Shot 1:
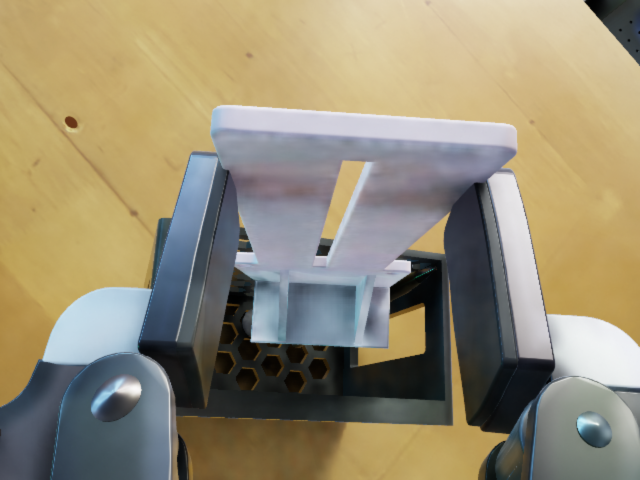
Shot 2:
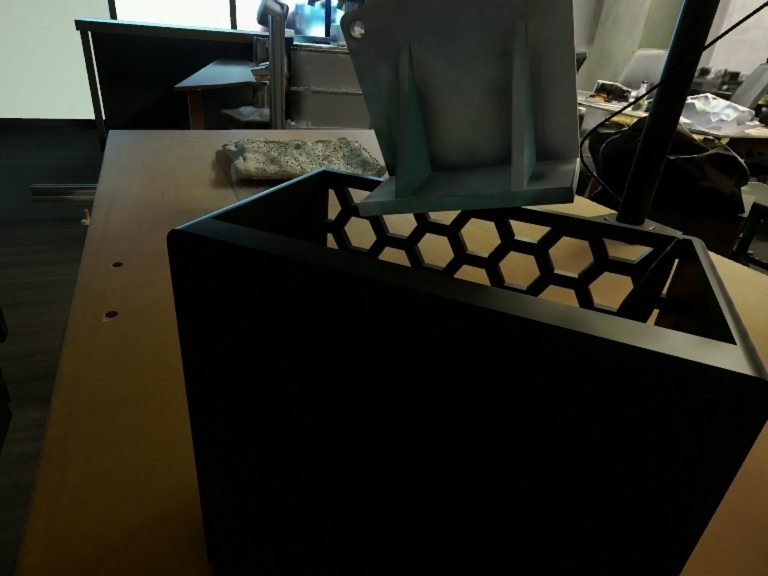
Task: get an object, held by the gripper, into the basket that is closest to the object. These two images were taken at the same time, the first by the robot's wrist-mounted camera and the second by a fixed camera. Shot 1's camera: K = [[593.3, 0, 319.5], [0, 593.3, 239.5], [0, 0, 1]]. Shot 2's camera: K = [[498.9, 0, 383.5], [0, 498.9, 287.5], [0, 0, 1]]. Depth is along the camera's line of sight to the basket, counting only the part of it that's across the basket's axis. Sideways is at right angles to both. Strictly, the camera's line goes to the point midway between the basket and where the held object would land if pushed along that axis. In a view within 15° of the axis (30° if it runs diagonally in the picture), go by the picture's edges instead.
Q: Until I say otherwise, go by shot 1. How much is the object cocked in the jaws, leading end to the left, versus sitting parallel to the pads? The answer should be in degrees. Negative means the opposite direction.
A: 1
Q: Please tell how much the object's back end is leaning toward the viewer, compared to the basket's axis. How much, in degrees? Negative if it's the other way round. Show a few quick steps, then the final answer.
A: Leading end at (321, 310)
50 mm back along its center line: (329, 297)
If it were straight, that would be at (369, 285)
The difference has a component of 37.8 px toward the viewer
At about 2.79 px/mm, that's 37.8 / 2.79 = 13.5 mm
Its back end leans asin(13.5 / 50) = 16° that way, so its leading end points away from the viewer
Final answer: 16
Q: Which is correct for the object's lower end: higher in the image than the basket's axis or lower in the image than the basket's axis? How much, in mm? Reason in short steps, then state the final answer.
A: Leading end at (321, 310), basket at (313, 316)
Gap along the axis ≈ 10.5 mm
Pushed straight in, it lands at (313, 314)
Its miss has a component of 2.0 px toward the top of the picture
Scale that way ≈ 2.38 px/mm
Offset = 2.0 / 2.38 = 0.8 mm
Final answer: higher, 0.8 mm
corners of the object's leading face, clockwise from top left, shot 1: (255, 272), (388, 279), (387, 348), (251, 342)
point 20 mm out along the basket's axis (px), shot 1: (329, 308)
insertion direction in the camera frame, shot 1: [-0.31, 0.27, 0.91]
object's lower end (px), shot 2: (470, 192)
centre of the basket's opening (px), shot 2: (464, 229)
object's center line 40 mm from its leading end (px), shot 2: (450, 31)
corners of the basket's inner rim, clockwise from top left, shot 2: (208, 218), (323, 170), (691, 239), (738, 346)
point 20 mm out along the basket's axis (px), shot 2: (475, 158)
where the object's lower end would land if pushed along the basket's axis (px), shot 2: (464, 228)
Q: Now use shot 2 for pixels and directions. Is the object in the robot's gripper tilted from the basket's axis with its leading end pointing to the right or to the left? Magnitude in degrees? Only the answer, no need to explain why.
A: right, 16 degrees
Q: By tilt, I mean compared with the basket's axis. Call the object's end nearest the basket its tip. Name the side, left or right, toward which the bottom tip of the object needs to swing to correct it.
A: left
